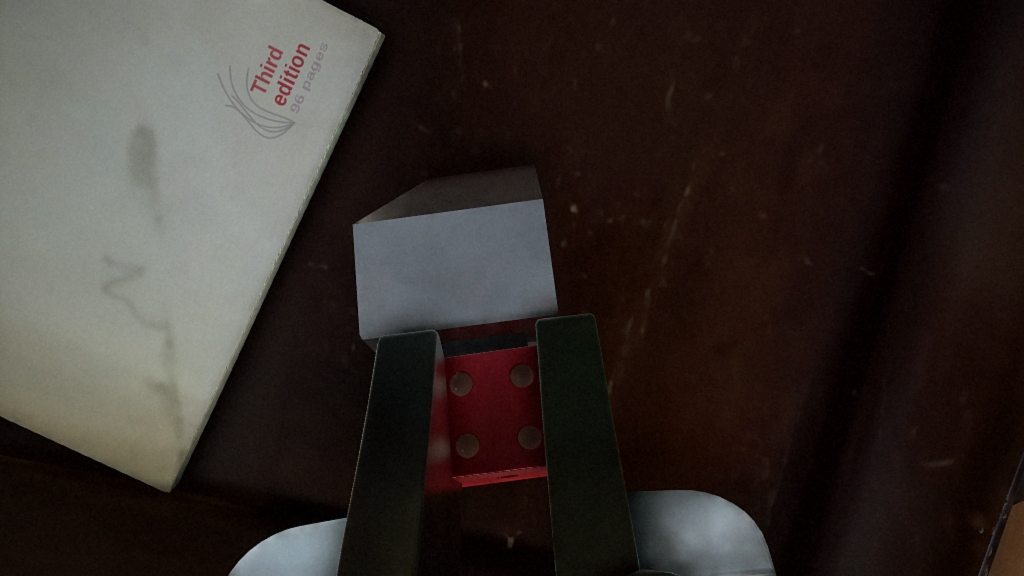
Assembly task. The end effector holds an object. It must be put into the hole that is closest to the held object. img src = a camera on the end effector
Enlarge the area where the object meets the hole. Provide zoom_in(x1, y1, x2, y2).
zoom_in(330, 230, 630, 530)
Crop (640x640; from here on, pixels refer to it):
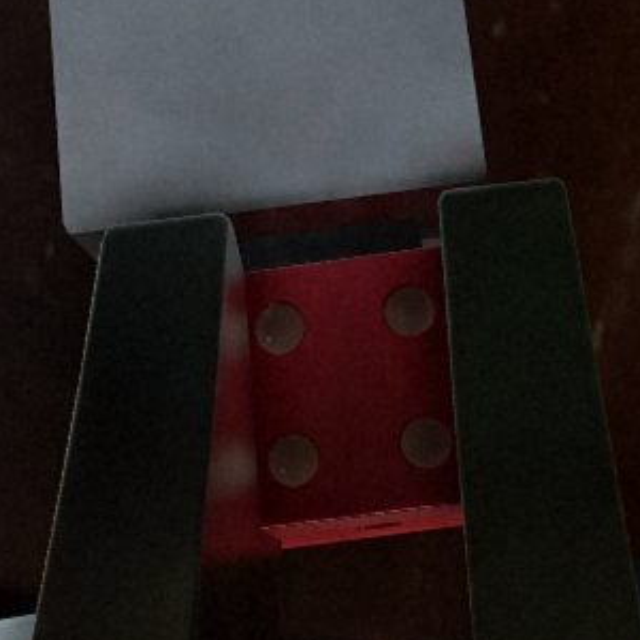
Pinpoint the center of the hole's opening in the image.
(304, 262)
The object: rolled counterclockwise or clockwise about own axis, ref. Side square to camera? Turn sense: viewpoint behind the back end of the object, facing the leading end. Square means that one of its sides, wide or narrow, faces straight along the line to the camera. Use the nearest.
counterclockwise
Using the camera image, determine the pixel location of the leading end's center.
(349, 284)
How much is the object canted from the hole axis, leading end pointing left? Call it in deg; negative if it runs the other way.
0.4
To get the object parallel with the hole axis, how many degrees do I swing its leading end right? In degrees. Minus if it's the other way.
0.4
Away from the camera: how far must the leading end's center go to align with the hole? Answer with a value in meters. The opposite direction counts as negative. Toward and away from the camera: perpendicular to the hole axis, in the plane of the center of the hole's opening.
0.0093
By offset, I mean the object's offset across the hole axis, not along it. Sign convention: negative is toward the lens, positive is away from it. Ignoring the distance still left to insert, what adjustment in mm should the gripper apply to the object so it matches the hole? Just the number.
9.3
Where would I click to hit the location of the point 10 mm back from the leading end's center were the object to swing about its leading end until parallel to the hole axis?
(367, 446)
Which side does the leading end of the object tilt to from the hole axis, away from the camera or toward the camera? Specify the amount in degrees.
toward, 0.3°
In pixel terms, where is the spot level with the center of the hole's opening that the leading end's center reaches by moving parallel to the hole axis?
(343, 222)
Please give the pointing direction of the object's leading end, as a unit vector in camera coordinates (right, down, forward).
[-0.12, -0.95, 0.30]
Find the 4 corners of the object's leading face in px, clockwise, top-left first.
(211, 275), (463, 240), (473, 291), (250, 322)
